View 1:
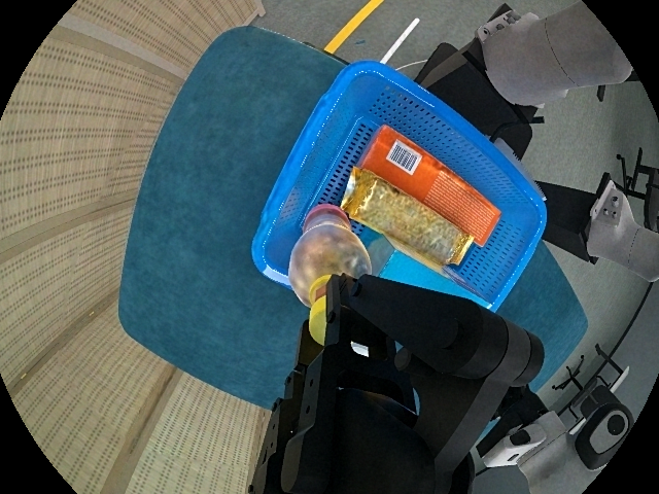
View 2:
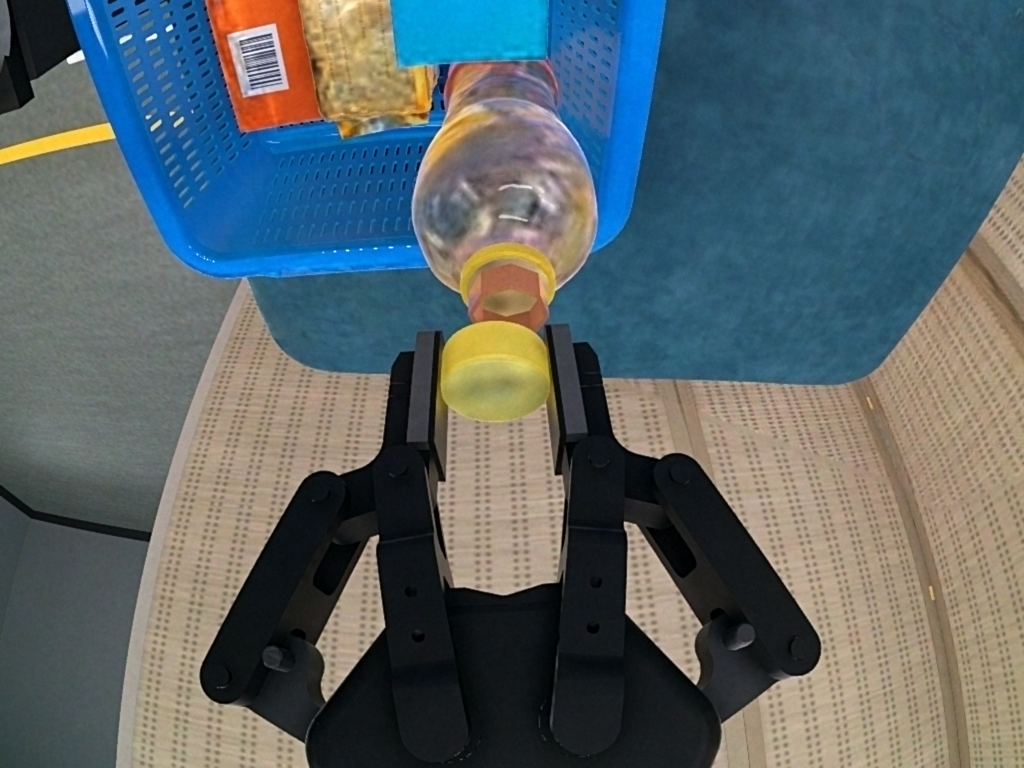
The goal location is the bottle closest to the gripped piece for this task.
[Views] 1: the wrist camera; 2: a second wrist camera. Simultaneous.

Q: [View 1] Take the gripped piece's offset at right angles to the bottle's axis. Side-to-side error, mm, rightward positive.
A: 1.6 mm
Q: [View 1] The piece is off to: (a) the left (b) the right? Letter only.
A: b
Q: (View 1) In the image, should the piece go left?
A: Yes
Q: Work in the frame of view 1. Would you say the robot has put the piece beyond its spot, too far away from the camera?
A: No
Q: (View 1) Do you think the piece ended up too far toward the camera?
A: Yes
